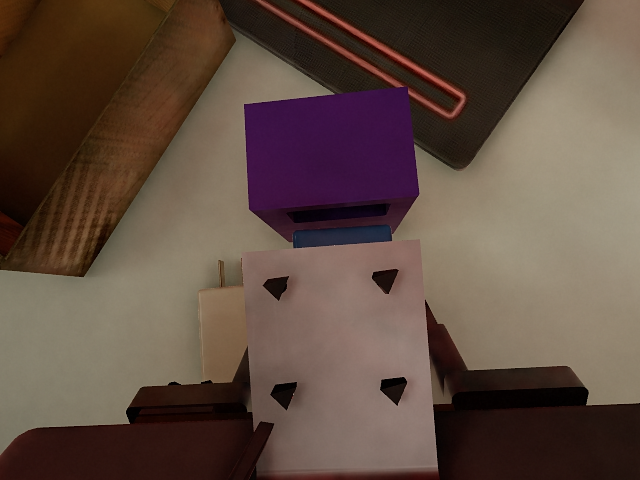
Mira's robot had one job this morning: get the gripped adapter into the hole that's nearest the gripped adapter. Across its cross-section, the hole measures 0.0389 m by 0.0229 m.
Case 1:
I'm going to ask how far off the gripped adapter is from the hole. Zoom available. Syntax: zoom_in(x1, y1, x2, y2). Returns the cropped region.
zoom_in(220, 80, 430, 290)
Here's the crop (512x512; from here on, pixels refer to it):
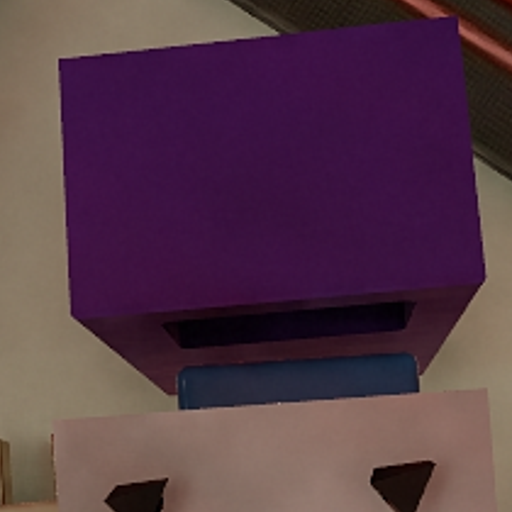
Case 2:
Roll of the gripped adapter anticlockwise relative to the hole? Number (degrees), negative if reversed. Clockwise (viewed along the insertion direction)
-7.5
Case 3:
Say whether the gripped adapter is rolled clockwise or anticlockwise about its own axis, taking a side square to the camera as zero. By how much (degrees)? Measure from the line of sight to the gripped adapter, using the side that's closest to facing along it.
clockwise, 6.3 deg
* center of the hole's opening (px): [289, 326]
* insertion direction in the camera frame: [-0.07, -0.99, 0.14]
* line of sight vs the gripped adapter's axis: 80.5 deg
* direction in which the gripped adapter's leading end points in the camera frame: [-0.07, -0.99, 0.14]
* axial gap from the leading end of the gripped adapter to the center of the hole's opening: 6 mm
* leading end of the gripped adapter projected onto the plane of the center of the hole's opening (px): [288, 327]
